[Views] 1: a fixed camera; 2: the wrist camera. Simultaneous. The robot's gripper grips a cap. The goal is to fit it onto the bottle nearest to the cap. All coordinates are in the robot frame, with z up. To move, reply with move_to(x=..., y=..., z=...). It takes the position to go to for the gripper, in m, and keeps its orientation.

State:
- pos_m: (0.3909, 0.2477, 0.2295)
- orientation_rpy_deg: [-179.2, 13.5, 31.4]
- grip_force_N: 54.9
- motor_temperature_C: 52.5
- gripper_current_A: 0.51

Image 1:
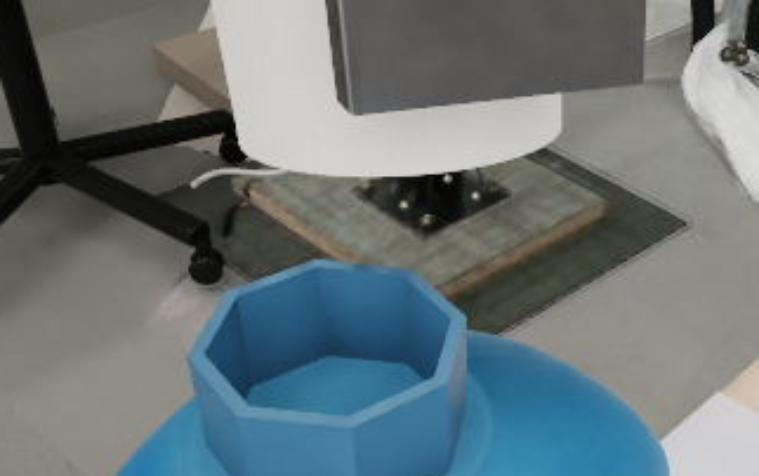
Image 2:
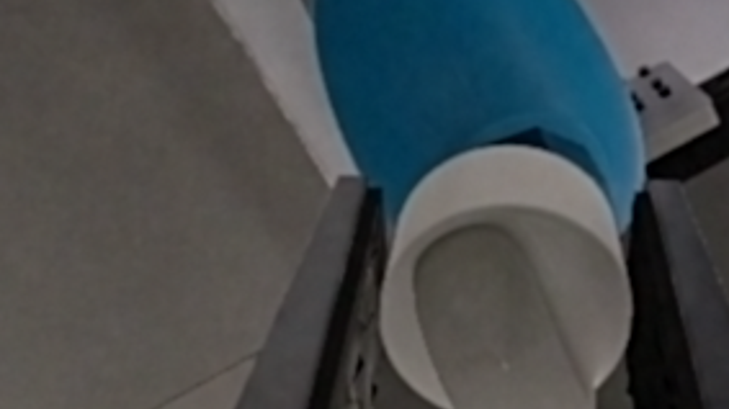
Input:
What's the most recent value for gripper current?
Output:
0.51 A
